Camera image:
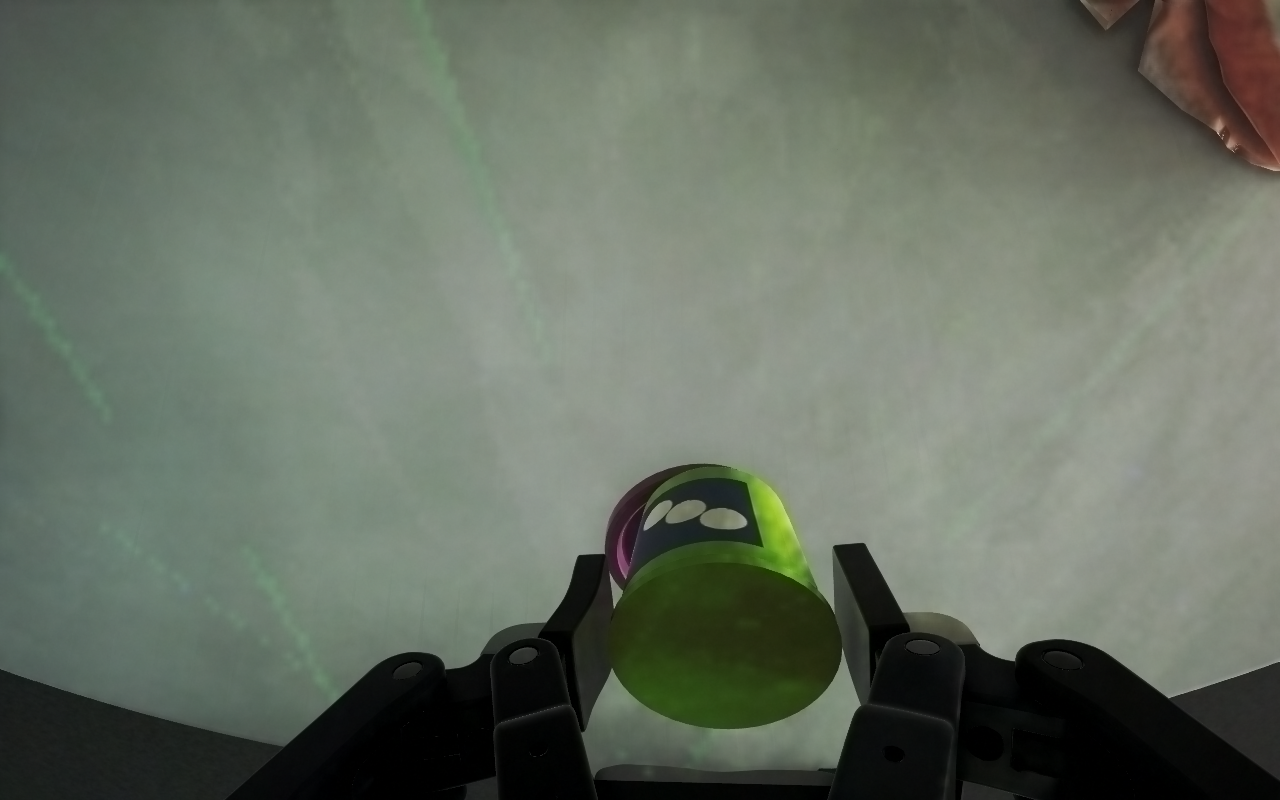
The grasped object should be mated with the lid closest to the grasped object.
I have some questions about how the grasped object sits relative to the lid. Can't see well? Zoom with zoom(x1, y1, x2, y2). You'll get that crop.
zoom(490, 370, 870, 750)
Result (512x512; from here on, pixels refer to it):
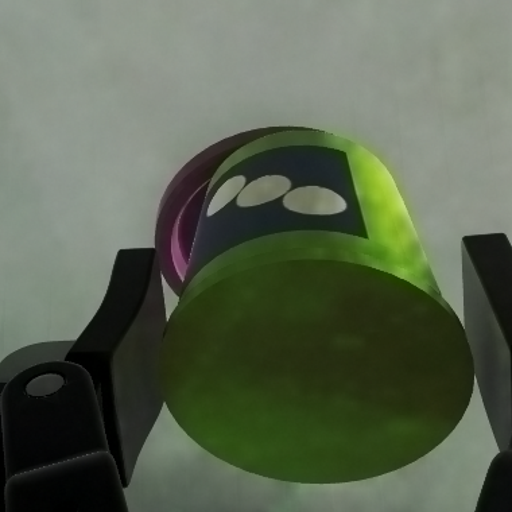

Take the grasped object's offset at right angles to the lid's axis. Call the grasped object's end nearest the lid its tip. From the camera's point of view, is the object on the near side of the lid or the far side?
The near side.

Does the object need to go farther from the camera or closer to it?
Farther from the camera, by 10.5 mm.

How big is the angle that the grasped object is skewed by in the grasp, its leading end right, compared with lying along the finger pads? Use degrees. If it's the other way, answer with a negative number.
0.0

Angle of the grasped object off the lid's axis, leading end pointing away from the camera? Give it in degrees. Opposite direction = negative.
+2.2

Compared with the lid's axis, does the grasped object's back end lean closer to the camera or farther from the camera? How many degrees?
Closer, 2.2°

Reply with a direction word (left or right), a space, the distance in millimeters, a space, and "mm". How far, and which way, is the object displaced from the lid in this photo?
right 5.5 mm

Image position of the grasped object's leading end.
(301, 205)

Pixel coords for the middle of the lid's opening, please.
(278, 243)

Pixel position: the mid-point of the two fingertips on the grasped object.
(313, 287)

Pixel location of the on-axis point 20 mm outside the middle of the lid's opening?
(285, 312)

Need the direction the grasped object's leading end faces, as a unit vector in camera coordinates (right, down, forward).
[0.09, -0.42, 0.90]

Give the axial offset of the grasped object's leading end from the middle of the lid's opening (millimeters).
2.3 mm

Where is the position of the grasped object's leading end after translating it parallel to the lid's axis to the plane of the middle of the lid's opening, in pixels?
(300, 198)

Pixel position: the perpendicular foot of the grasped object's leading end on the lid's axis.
(278, 250)
